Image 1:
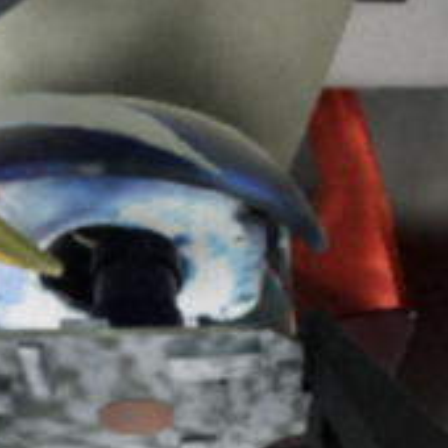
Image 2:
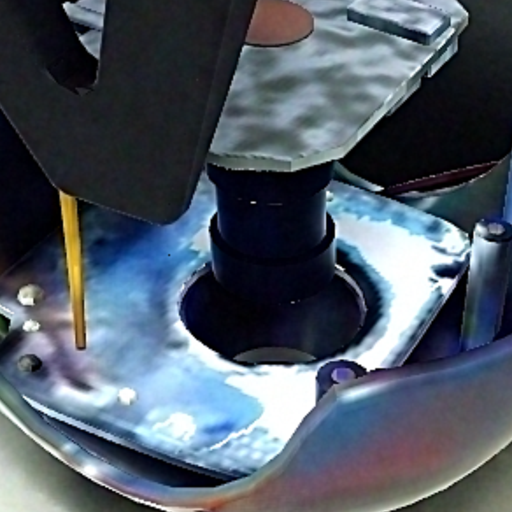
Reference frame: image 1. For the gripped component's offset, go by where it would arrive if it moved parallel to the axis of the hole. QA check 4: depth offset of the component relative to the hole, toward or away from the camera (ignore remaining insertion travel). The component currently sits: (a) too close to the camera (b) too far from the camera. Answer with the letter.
a
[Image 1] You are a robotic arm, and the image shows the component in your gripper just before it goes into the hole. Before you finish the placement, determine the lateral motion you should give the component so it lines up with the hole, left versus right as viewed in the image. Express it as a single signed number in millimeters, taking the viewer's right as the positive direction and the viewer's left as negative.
-5.8 mm
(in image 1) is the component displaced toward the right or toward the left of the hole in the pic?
toward the right
